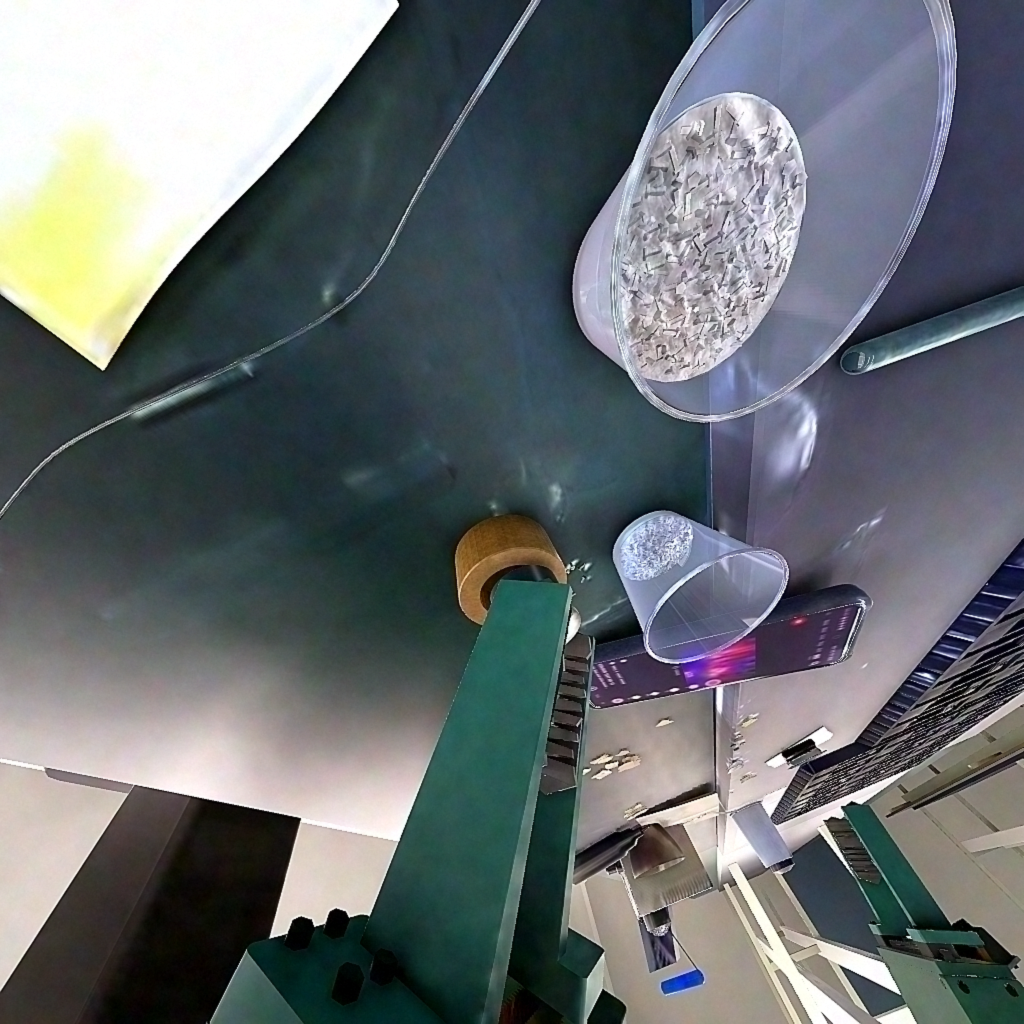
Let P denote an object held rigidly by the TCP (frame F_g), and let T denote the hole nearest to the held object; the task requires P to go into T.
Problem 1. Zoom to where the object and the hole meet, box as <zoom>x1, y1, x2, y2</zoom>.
<zoom>450, 500, 590, 640</zoom>
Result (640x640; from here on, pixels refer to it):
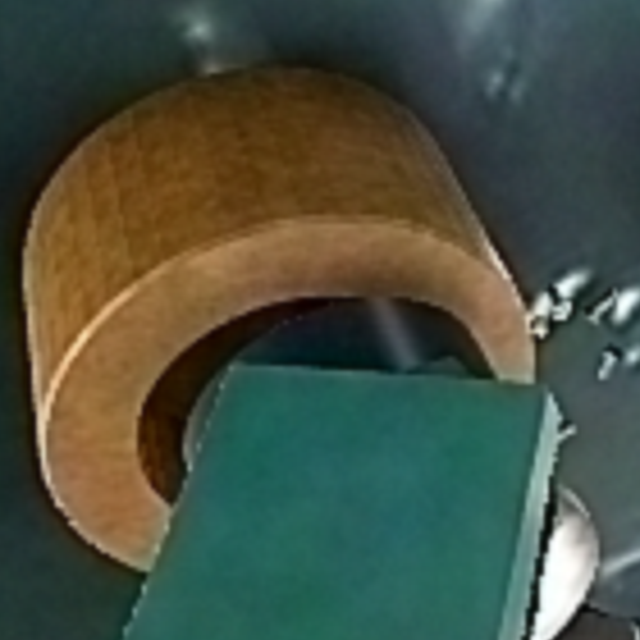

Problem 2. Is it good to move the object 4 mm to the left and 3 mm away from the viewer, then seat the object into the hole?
No. Tilt the object's back end 3° to the left and 5° toward the viewer, pivoting on its leading end. Then make that move, and push it straight in.

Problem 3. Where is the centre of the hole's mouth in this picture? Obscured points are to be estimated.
[297, 419]

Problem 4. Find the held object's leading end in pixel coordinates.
[334, 404]

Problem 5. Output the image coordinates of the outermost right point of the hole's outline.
[449, 368]

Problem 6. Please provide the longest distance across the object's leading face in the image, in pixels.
313 px

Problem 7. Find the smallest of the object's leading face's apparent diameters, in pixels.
192 px

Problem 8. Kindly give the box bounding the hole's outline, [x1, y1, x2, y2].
[135, 296, 451, 530]

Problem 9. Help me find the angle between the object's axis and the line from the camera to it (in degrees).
53°

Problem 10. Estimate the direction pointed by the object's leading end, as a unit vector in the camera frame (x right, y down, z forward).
[-0.29, -0.57, 0.77]

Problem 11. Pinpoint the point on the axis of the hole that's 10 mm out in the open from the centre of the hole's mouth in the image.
[323, 506]

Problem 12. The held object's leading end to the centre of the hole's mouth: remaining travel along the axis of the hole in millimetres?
2 mm

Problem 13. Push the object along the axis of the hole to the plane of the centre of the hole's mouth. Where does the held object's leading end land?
[327, 386]
